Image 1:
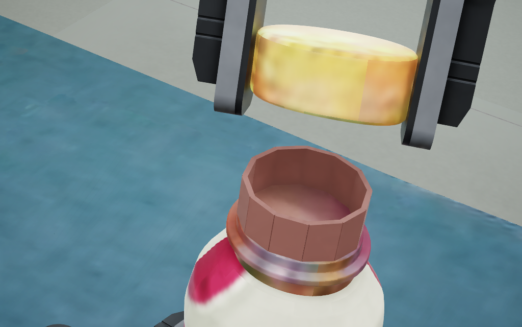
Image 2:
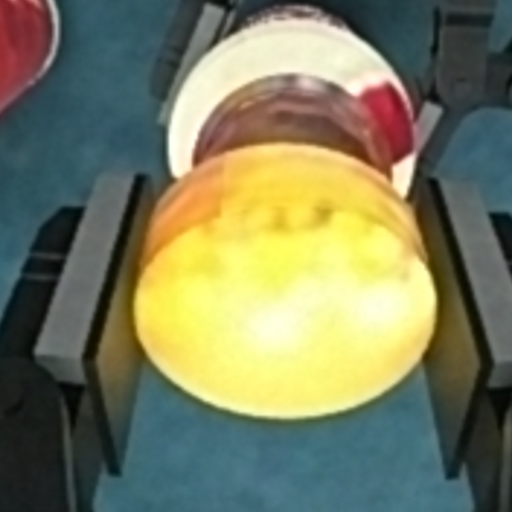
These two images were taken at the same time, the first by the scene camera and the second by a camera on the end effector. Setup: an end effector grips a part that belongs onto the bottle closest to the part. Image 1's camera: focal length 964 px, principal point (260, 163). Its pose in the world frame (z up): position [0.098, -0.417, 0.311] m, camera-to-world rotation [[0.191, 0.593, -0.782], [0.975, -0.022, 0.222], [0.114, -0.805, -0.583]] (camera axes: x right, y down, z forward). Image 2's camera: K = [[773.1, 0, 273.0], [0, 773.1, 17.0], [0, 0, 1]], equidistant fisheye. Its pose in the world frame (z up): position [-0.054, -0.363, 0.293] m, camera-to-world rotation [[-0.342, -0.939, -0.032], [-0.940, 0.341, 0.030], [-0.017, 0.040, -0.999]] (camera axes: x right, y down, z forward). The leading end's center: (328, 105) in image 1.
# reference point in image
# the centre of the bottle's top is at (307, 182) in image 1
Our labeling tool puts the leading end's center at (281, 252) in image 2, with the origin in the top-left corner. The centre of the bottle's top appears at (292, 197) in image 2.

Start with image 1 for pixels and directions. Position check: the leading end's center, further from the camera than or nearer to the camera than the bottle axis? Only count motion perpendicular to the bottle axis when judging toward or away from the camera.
further
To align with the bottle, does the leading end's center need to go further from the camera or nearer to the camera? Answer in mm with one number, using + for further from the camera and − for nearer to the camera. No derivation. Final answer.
-2.0
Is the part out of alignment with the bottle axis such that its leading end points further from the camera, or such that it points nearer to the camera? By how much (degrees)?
18° nearer
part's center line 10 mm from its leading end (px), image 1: (335, 65)
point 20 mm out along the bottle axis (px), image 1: (319, 116)
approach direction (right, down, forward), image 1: [-0.11, 0.80, 0.58]
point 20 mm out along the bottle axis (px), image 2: (293, 234)
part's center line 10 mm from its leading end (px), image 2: (281, 298)
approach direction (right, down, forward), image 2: [0.02, -0.04, 1.00]
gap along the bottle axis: 22.4 mm
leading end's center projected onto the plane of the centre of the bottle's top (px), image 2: (282, 208)
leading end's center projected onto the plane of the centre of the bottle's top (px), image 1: (315, 179)
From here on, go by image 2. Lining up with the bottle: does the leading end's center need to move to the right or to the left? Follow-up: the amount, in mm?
1.7 mm right
